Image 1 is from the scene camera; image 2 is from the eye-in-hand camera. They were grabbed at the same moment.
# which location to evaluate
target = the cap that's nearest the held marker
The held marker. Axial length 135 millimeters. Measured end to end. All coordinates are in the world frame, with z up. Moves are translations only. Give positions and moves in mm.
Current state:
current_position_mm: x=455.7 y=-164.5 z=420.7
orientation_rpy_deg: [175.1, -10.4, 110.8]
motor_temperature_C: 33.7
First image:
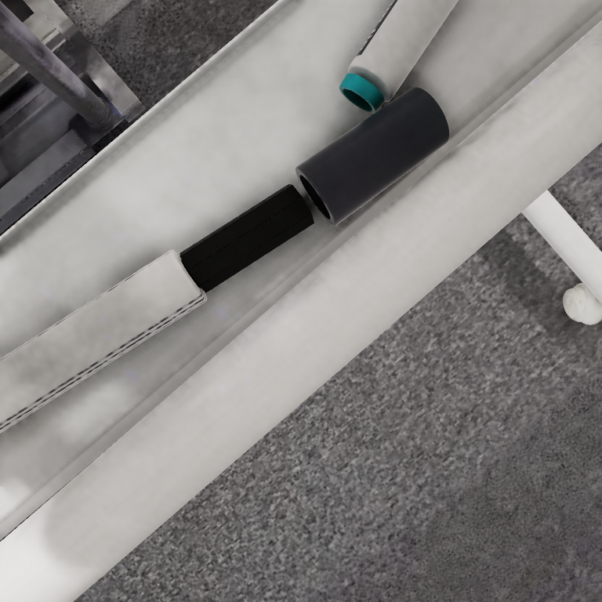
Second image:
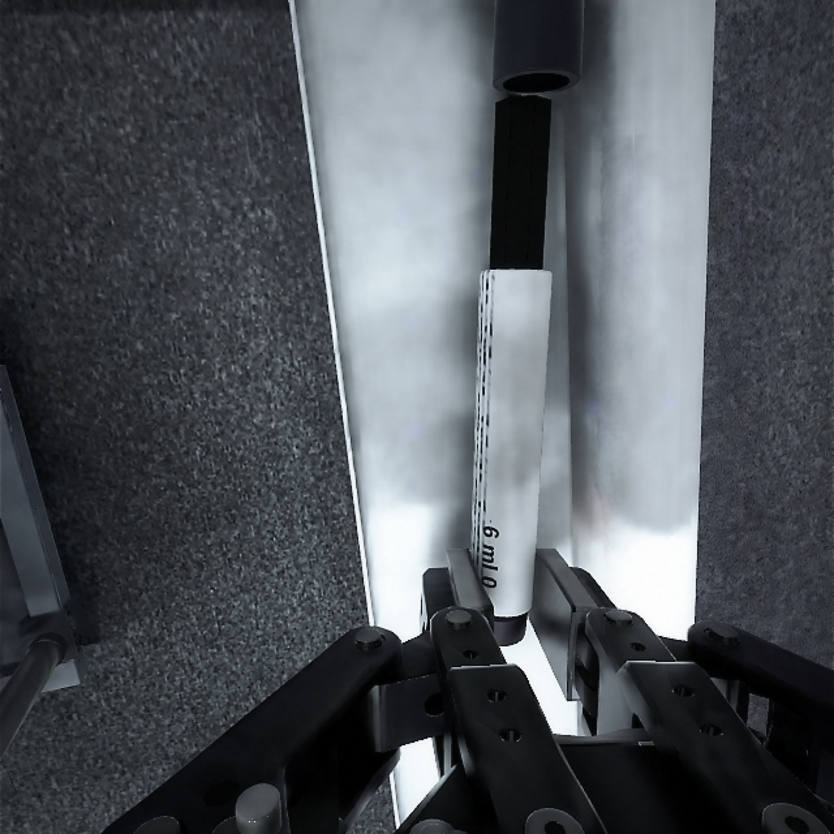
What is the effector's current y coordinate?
-164.5 mm
